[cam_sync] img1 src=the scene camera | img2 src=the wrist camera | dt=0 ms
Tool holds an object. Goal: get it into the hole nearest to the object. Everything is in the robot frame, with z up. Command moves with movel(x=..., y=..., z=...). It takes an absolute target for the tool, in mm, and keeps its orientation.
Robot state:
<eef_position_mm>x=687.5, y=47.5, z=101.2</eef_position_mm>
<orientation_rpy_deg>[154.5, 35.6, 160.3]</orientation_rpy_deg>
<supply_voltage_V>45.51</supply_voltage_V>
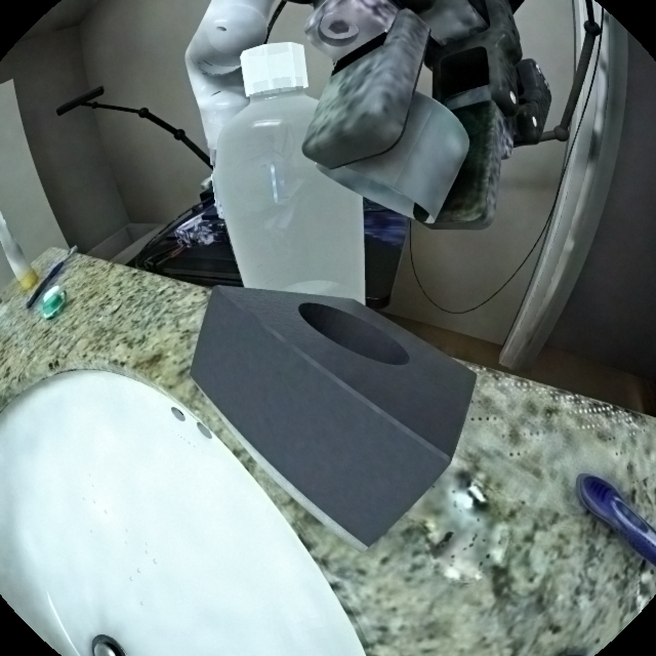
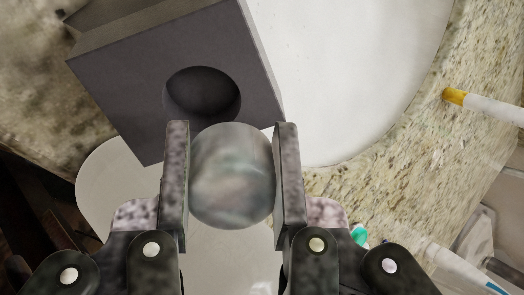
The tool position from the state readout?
x=687.5, y=47.5, z=101.2
